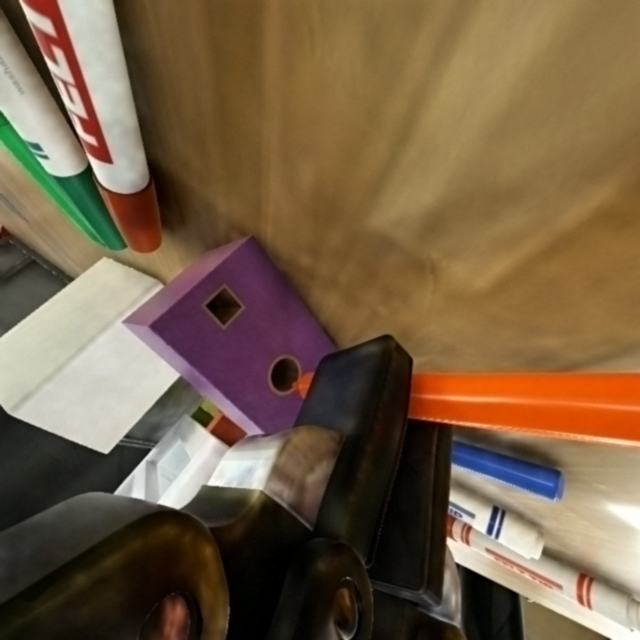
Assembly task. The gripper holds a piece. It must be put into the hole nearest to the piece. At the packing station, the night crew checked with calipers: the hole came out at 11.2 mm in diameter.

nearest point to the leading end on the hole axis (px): (289, 376)

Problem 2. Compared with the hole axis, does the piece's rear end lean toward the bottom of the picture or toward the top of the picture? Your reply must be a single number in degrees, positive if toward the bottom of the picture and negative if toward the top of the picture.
-7

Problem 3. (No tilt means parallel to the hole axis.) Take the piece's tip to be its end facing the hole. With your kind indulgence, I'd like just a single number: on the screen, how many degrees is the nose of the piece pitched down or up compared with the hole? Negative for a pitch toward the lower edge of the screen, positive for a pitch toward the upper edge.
-7°
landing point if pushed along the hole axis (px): (289, 383)

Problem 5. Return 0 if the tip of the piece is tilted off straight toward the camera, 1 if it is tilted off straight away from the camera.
1

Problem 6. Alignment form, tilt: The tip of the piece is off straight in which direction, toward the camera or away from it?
The tip is off straight by 7° away from the camera.
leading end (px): (294, 385)
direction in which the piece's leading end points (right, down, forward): [-0.60, 0.13, 0.79]

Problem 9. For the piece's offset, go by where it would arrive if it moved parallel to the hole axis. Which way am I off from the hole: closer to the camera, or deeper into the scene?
Deeper into the scene.

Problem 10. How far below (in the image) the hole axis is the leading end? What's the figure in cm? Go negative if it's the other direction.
0.2

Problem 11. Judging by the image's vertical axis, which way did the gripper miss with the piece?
Down
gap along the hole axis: 0.2 cm
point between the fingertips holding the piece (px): (385, 381)
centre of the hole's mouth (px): (285, 374)
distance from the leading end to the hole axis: 0.4 cm
